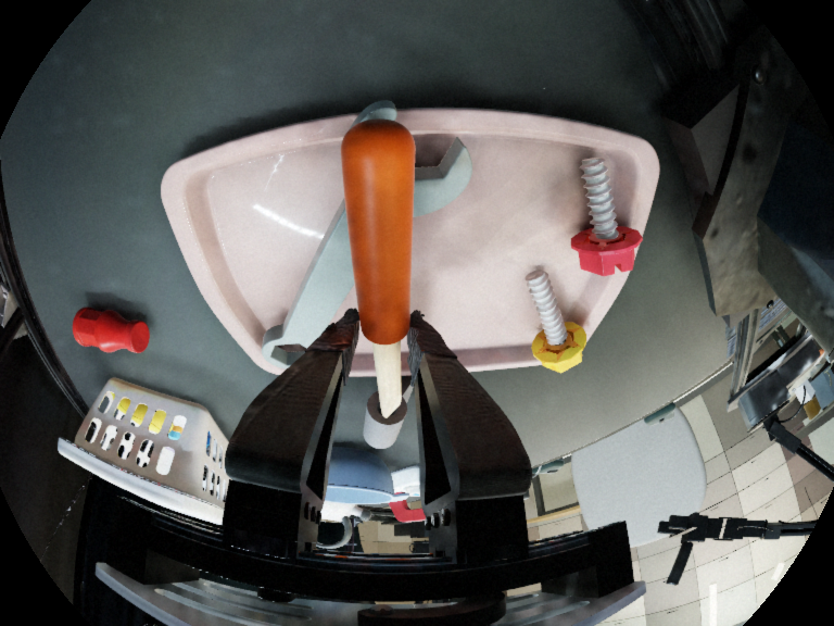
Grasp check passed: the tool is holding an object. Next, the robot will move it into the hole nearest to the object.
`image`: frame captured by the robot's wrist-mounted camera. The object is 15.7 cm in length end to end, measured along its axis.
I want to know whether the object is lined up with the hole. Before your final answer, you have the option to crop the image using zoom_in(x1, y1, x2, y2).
zoom_in(320, 350, 430, 460)
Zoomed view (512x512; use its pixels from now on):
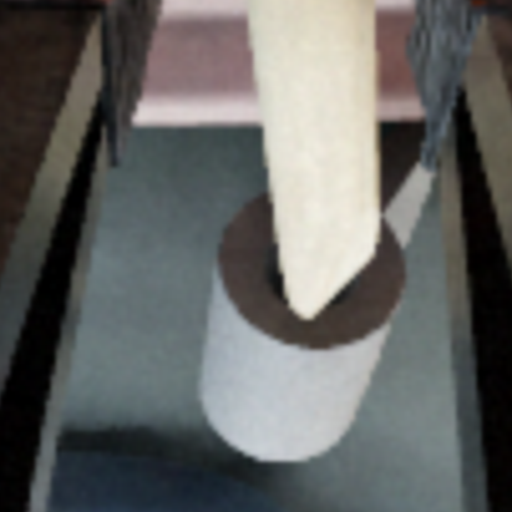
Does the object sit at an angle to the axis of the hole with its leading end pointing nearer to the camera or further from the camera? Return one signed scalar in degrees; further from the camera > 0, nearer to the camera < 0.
2.6
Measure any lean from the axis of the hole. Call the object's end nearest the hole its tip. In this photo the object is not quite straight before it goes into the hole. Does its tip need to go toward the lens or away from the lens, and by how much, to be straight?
Toward the lens, 2.6°
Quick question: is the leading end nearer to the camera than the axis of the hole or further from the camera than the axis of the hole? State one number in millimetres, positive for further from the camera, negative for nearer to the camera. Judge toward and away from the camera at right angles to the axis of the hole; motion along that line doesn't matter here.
-3
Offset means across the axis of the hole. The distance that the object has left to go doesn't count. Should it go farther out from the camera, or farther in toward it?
Farther out from the camera, 3 mm.
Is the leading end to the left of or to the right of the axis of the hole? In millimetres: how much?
Right, 3 mm
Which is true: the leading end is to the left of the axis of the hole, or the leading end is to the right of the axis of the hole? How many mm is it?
Right, 3 mm
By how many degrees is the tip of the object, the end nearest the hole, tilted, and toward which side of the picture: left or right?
9.0° to the right
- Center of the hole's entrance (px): (313, 264)
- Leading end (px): (331, 280)
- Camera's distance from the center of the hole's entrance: 19.6 cm
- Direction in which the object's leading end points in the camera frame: [-0.04, 0.68, 0.73]
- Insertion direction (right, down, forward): [-0.20, 0.68, 0.71]
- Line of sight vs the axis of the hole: 27.0 deg
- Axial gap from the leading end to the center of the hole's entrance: 3 mm
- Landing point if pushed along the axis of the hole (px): (328, 291)
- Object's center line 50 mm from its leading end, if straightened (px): (395, 70)
